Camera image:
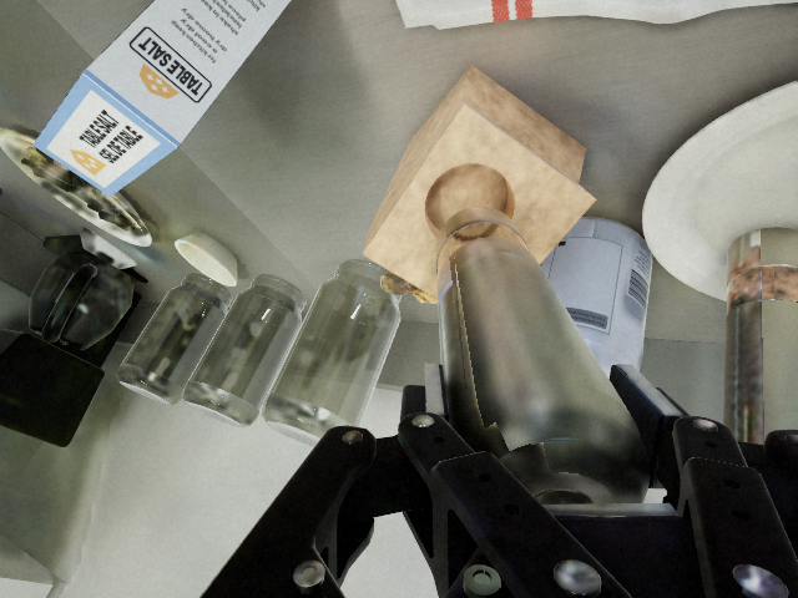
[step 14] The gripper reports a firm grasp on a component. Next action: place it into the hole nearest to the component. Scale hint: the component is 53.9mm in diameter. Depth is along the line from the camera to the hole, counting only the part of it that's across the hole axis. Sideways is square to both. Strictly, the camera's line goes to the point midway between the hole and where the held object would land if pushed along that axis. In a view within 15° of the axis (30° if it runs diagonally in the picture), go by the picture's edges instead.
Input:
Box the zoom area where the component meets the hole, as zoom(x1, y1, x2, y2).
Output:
zoom(260, 100, 660, 500)
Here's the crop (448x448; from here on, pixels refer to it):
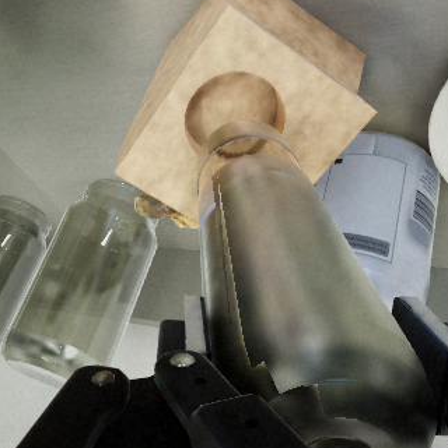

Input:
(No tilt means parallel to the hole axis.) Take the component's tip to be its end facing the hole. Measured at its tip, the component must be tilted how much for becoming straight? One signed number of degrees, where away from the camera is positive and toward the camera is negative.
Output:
-5°

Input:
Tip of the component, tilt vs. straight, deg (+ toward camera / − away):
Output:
-5°

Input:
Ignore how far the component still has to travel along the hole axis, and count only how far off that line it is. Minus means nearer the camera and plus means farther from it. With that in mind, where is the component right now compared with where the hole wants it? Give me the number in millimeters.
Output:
+22.8 mm

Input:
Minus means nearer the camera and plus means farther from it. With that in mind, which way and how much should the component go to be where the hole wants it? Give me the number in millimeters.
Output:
-22.8 mm
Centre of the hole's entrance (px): (234, 122)
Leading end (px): (243, 165)
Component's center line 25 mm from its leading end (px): (248, 180)
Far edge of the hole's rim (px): (248, 165)
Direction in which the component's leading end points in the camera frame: [0.05, -0.41, 0.91]
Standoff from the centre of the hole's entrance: 10.5 mm
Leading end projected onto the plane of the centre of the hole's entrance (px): (241, 158)
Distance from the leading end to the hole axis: 22.9 mm
